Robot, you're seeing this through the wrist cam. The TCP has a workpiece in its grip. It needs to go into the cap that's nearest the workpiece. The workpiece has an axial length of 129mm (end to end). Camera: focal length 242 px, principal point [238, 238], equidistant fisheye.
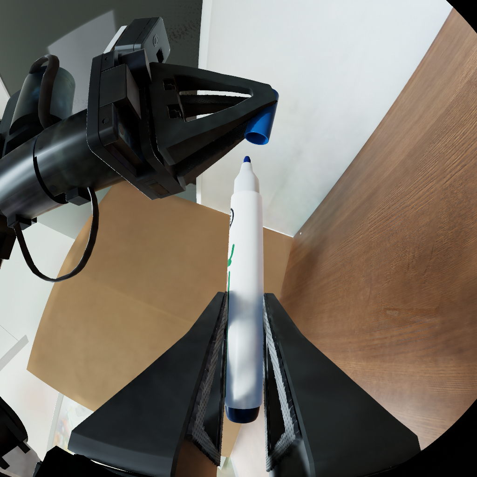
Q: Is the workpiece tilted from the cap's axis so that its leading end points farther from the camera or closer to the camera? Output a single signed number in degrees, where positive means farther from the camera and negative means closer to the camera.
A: +17
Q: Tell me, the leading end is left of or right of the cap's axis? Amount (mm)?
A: Left, 2.5 mm
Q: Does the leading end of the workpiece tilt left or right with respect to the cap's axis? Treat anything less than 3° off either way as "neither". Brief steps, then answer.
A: Leading end at [247, 156]
50 mm back along its center line: [245, 240]
If it were straight, that would be at [223, 243]
The difference has a component of 20.3 px right
At about 2.07 px/mm, that's 20.3 / 2.07 = 9.8 mm
Its rear end leans asin(9.8 / 50) = 11° that way, so its leading end points left
Final answer: Left
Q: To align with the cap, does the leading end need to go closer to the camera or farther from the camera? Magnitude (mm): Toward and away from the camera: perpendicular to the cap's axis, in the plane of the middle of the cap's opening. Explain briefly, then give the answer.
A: Leading end at [247, 156], cap at [256, 138]
Gap along the axis ≈ 17.6 mm
Pushed straight in, it lands at [254, 130]
Its miss has a component of 6.8 px closer to the camera
Scale that way ≈ 0.84 px/mm
Offset = 6.8 / 0.84 = 8.1 mm
Final answer: Farther, 8.1 mm
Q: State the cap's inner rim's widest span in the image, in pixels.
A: 22 px
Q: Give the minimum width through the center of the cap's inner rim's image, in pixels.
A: 11 px
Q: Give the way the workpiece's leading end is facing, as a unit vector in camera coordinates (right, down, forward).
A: [0.03, -0.93, 0.37]
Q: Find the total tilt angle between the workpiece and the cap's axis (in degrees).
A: 20°
